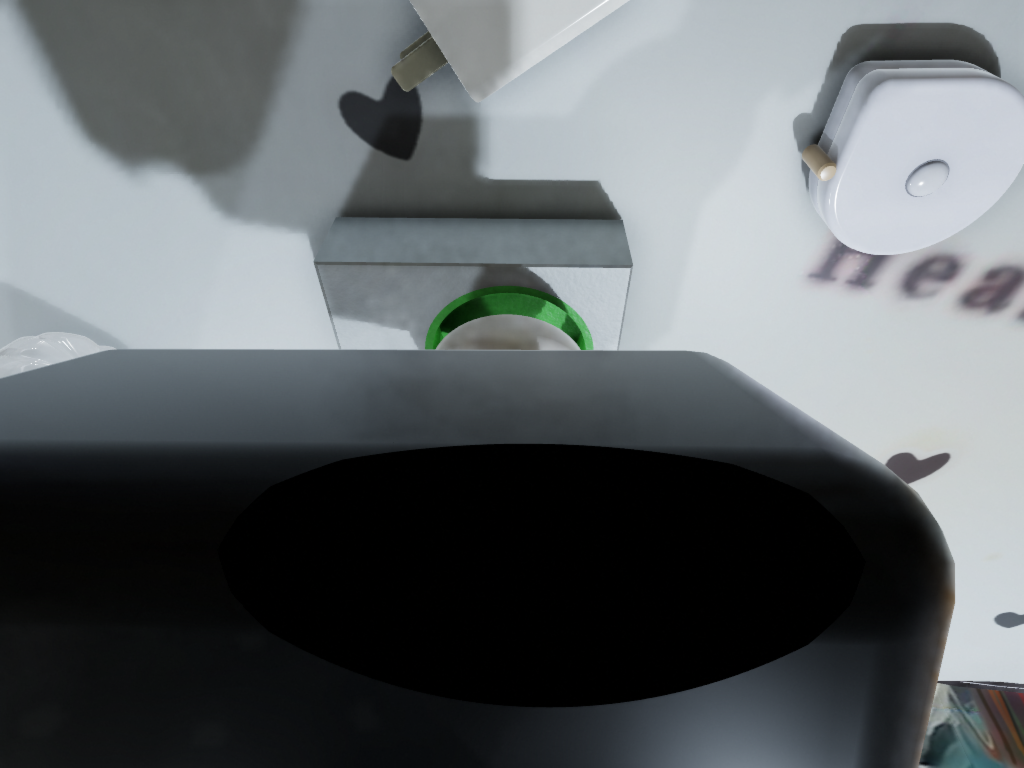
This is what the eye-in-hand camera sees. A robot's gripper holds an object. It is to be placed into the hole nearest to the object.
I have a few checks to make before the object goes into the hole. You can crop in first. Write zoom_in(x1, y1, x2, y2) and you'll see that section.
zoom_in(410, 220, 670, 480)
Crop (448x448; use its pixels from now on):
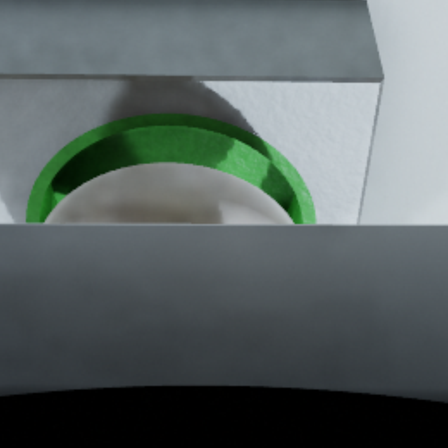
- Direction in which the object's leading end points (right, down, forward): [0.03, -0.69, 0.72]
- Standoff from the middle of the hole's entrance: 13.6 mm
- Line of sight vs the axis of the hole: 41.7°
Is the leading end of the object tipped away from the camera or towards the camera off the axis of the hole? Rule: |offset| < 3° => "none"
none
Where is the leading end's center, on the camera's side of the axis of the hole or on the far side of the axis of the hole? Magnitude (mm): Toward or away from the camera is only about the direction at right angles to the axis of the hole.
3.2 mm to the camera's side
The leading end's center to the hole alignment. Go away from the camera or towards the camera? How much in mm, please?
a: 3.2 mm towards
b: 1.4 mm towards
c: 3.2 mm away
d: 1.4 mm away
c
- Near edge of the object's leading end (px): (175, 160)
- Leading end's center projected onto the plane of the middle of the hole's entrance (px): (172, 221)
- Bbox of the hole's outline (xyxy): [40, 125, 302, 323]
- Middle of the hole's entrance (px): (170, 234)
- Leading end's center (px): (170, 270)
